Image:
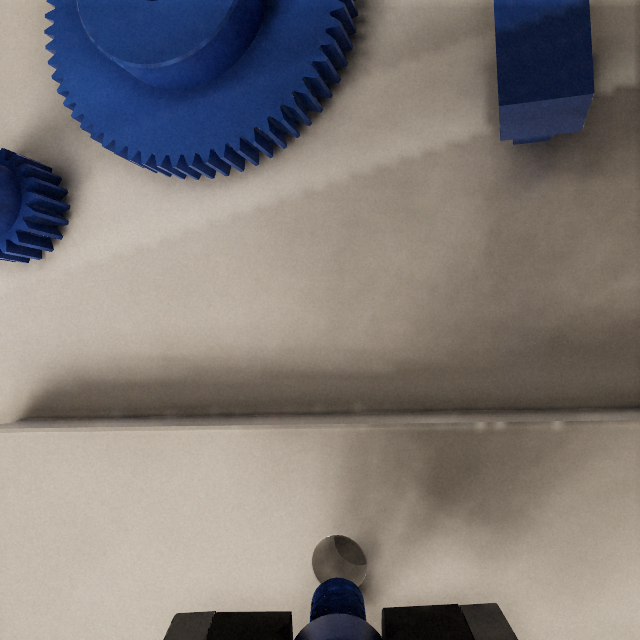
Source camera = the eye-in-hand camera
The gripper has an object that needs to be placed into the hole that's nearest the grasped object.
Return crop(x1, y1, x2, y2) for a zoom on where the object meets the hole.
crop(250, 440, 430, 620)
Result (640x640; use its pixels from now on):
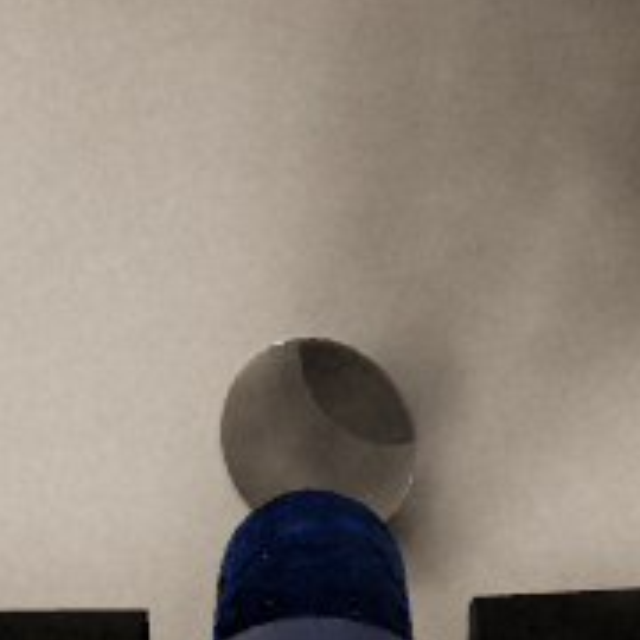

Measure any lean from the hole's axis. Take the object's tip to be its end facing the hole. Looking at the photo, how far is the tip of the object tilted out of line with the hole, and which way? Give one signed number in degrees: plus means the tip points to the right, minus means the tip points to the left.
-15°

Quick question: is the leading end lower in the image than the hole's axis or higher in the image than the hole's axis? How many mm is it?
Lower, 4.9 mm

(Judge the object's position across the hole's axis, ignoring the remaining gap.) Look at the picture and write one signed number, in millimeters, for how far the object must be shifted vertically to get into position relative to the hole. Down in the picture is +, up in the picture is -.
-4.9 mm
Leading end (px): [311, 580]
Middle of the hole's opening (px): [316, 440]
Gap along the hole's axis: 3.3 mm
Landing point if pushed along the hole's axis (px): [330, 552]
